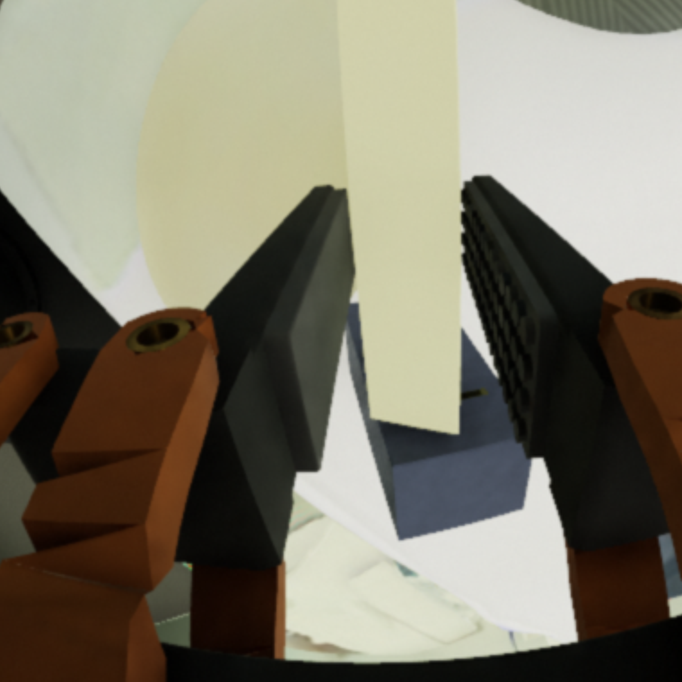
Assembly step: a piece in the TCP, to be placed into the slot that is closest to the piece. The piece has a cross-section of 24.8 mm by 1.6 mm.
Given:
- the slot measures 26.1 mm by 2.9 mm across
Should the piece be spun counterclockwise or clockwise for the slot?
Counterclockwise
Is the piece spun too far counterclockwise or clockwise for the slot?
Clockwise
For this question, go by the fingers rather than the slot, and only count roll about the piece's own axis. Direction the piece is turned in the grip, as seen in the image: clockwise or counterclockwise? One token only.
clockwise
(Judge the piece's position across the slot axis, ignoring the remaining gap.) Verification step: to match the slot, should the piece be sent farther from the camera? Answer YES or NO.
YES
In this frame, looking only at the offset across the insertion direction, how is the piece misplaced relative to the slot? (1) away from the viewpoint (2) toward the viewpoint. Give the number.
2
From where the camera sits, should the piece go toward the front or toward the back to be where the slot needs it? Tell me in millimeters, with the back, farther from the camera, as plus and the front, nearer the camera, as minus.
+15.0 mm
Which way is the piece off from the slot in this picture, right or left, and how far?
Left, 7.6 mm
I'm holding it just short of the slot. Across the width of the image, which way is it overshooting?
To the left.
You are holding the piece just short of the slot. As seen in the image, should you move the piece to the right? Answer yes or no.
Yes
